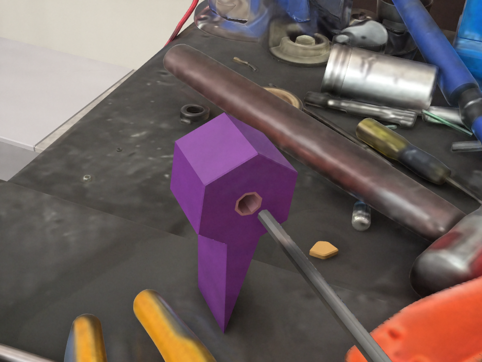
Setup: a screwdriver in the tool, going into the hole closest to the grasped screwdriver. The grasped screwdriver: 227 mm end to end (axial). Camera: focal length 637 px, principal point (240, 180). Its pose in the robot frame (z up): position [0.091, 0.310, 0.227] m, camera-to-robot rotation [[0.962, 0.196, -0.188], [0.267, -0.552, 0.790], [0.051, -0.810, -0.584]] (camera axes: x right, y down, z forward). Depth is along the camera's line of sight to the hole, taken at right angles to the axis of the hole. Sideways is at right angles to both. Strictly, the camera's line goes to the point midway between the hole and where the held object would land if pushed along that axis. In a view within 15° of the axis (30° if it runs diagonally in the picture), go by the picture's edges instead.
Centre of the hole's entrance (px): (248, 204)
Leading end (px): (263, 214)
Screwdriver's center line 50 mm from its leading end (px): (333, 301)
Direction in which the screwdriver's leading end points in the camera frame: [-0.43, -0.53, 0.73]
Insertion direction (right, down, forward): [-0.41, -0.55, 0.73]
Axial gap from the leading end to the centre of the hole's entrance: 9.5 mm
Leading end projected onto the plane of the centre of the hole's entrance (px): (252, 199)

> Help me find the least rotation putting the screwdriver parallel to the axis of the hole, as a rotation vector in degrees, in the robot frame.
[1, 1, -1]

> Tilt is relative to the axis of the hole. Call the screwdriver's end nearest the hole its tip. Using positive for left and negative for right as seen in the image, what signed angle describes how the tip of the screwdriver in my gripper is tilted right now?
2°

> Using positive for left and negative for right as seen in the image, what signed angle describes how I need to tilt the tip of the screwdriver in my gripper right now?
-2°

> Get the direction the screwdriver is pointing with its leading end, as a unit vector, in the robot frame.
[-0.66, 0.75, -0.02]
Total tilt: 2°
